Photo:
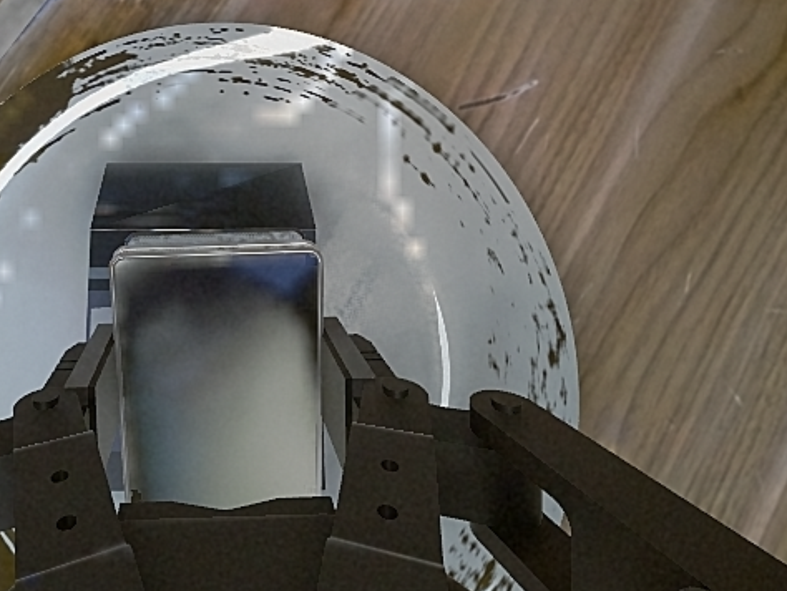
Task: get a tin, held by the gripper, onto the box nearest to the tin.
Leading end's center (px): [218, 347]
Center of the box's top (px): [202, 352]
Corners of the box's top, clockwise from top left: [89, 225], [316, 225], [327, 492], [77, 493]
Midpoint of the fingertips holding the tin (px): [218, 359]
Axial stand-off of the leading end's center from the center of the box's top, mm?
Hard to tell from nearly end-on: about 9 to 29 mm. A side view would settle it.
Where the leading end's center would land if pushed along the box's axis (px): [217, 336]
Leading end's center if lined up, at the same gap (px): [202, 367]
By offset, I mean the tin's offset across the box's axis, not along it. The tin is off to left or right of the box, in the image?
Right
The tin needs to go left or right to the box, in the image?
Left
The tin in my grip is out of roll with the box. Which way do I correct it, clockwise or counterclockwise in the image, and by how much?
Clockwise, by 2°.
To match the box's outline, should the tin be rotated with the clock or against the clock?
with
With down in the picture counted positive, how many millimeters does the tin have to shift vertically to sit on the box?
5.3 mm
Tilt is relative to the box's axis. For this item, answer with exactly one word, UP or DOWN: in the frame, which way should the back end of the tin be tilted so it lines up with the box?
UP
